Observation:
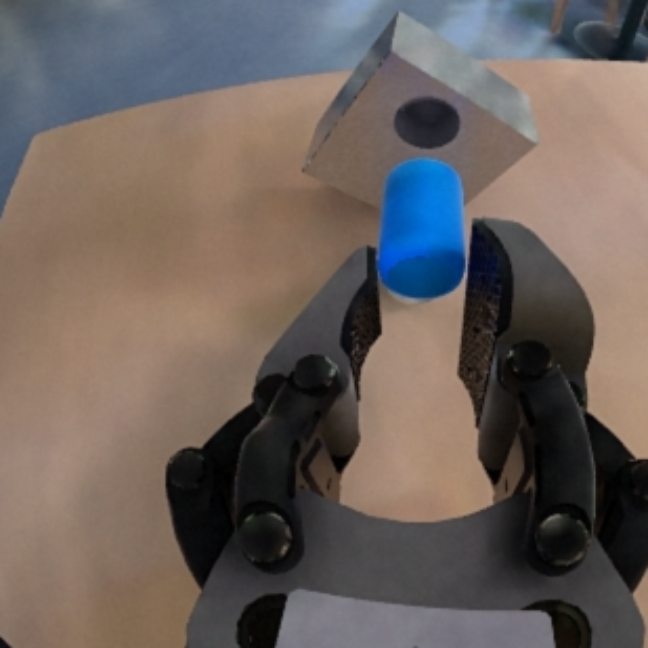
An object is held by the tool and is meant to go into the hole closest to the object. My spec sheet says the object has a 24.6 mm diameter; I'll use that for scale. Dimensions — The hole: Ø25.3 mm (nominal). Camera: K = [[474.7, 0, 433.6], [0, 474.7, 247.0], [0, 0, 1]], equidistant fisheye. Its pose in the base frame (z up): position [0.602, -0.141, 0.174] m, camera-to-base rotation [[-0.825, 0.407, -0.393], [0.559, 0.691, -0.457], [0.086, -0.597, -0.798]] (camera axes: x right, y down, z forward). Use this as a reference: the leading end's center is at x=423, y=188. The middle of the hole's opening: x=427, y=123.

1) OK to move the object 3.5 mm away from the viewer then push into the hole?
Not yet. Swing the object's rear end 4.5° away from the viewer, pivoting on its leading end. Then make that move, and slide it straight in.

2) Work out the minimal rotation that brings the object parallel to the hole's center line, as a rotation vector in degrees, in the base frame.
[-4, 3, -1]

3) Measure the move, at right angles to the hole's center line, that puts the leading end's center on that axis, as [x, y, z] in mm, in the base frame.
[0.0, 0.0, -3.5]

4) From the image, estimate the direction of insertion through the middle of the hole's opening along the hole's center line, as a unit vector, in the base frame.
[-0.58, -0.81, 0.00]
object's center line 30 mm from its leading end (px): x=421, y=261
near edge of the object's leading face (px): x=425, y=158
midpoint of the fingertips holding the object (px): x=422, y=254
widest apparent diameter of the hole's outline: 66 px
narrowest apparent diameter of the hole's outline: 51 px
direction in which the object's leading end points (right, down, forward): [0.00, -0.75, 0.66]
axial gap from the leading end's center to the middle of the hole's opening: 37.9 mm
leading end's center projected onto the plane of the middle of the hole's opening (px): x=427, y=116
